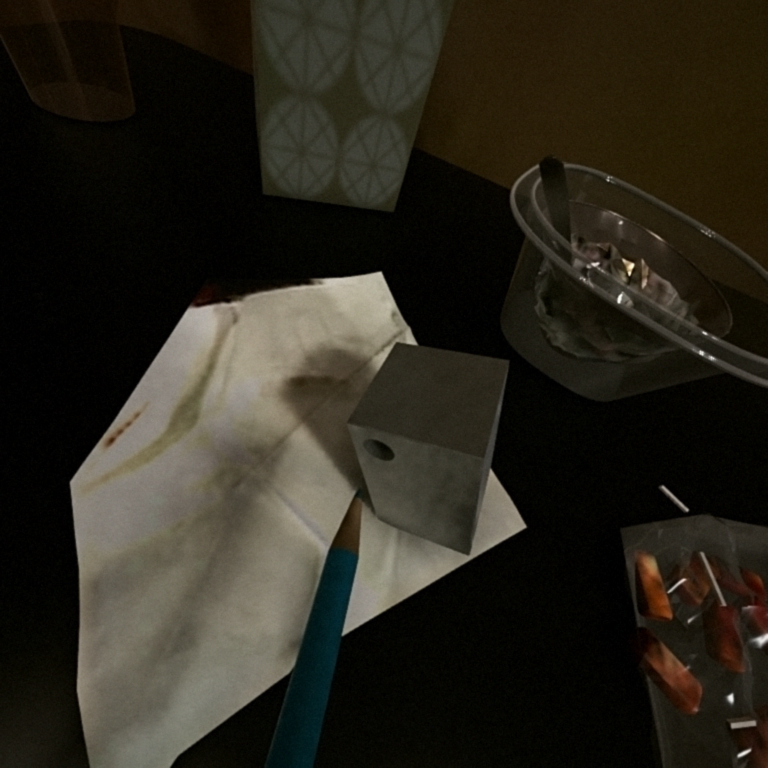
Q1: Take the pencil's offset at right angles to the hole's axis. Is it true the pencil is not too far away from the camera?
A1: No
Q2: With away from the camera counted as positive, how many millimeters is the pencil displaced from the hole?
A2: 2 mm
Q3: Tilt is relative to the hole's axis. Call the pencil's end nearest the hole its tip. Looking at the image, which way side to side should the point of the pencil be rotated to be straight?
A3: Right
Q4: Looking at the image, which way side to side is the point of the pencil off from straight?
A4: Left
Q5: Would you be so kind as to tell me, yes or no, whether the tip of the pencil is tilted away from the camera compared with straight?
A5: Yes
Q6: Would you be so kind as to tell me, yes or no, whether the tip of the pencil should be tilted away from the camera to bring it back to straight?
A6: No
